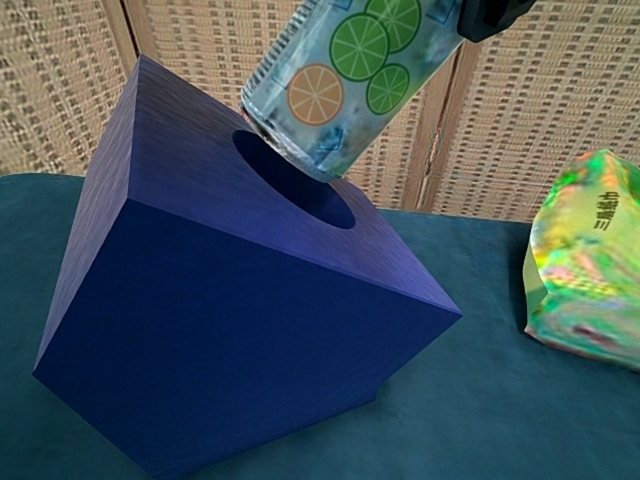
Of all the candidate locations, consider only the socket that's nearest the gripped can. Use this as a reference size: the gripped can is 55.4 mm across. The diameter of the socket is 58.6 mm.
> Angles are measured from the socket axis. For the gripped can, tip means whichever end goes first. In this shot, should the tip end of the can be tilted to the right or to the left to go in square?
It should be tilted to the right.
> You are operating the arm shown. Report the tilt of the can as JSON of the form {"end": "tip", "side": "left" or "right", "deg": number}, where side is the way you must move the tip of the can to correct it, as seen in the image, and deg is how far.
{"end": "tip", "side": "right", "deg": 3}
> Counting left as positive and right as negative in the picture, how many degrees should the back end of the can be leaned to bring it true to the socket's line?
3°
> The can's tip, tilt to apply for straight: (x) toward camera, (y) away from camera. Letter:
y
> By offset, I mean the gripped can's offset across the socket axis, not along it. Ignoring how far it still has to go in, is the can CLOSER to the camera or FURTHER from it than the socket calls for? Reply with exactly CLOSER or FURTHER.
FURTHER
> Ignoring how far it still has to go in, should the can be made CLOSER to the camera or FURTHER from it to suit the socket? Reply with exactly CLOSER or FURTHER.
CLOSER
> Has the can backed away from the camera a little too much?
Yes
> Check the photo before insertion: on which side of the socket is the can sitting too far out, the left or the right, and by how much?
The left, 11.9 mm
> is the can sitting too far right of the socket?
no
